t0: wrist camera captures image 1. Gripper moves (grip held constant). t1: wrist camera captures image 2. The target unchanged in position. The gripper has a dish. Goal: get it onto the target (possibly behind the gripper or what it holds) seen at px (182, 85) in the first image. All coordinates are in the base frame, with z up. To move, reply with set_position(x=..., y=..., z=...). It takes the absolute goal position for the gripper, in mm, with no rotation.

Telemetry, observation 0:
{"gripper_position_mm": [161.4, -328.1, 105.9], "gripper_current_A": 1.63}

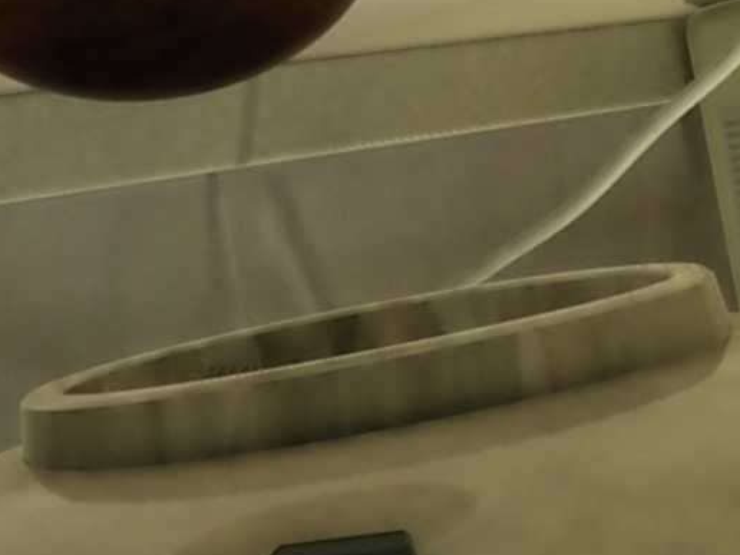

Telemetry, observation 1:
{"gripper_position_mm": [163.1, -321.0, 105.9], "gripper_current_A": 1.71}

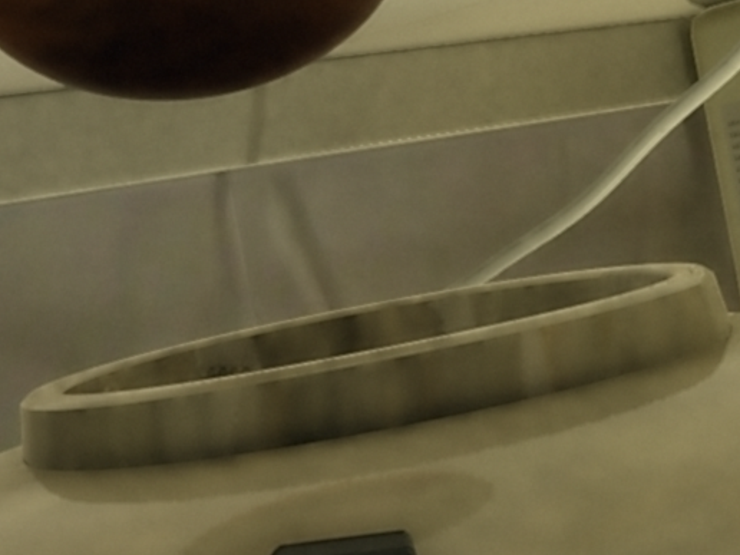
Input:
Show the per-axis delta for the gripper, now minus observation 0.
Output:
[1.7, 7.1, 0.0]
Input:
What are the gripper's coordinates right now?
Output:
[163.1, -321.0, 105.9]
